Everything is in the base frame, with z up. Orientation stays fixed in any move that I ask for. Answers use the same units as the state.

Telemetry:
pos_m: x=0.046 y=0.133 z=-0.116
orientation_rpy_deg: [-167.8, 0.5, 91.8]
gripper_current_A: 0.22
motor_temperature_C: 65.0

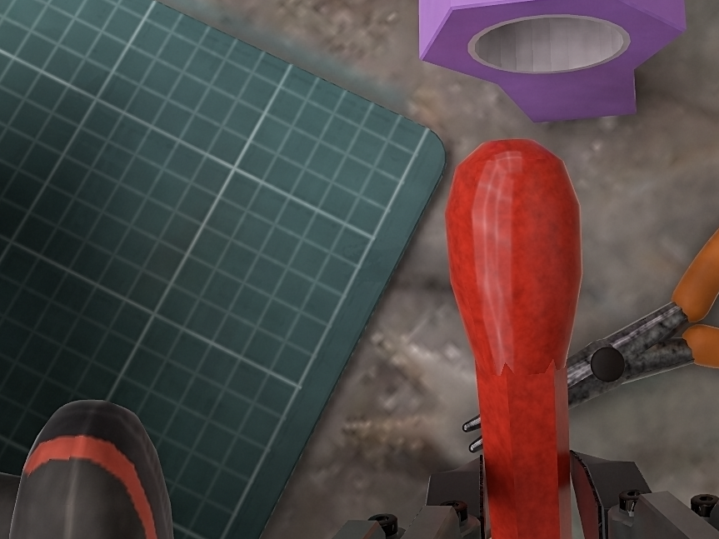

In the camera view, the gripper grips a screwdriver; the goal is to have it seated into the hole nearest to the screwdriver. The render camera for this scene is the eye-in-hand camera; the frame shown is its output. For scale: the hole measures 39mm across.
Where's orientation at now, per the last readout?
[-167.8, 0.5, 91.8]
